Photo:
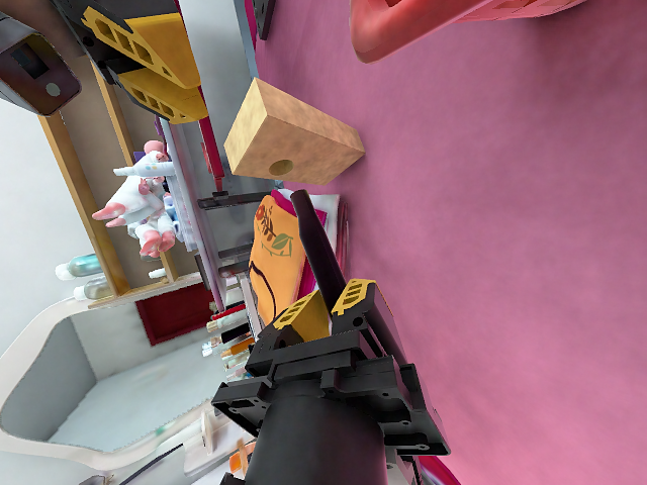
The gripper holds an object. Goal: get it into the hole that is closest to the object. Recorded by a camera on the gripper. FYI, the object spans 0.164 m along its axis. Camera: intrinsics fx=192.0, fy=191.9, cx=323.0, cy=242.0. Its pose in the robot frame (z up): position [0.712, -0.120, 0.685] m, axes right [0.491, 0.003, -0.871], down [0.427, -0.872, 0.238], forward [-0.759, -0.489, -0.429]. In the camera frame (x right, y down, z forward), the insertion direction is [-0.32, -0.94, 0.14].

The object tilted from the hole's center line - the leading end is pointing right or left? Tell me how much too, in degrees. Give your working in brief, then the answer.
Leading end at (298, 193)
50 mm back along its center line: (316, 243)
If it were straight, that would be at (315, 243)
The difference has a component of 0.7 px right
At about 1.11 px/mm, that's 0.7 / 1.11 = 0.6 mm
Its rear end leans asin(0.6 / 50) = 1° that way, so its leading end points left
Answer: 1° left

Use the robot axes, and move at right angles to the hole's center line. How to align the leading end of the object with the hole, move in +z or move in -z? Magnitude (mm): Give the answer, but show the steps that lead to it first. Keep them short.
Move right ≈ -7.4 mm, along [0.28, 0.25, -0.93]
Move away from the camera ≈ -7.0 mm, along [-0.70, -0.61, -0.38]
z: -7.4 × -0.93 + -7.0 × -0.38 = 9.5 mm
Answer: 9.5 mm +z

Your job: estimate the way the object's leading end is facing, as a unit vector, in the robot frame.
[-0.66, 0.75, 0.01]

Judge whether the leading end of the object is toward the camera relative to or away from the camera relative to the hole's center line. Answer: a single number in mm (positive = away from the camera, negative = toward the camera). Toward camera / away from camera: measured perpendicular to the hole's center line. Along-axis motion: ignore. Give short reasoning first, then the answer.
Leading end at (298, 193), hole at (281, 168)
Gap along the axis ≈ 25.3 mm
Pushed straight in, it lands at (290, 169)
Its miss has a component of 4.2 px away from the camera
Scale that way ≈ 0.59 px/mm
Offset = 4.2 / 0.59 = 7.1 mm
Answer: 7.1

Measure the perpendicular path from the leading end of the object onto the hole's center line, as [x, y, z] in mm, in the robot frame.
[2.8, 2.5, 9.5]
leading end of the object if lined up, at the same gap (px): (289, 192)
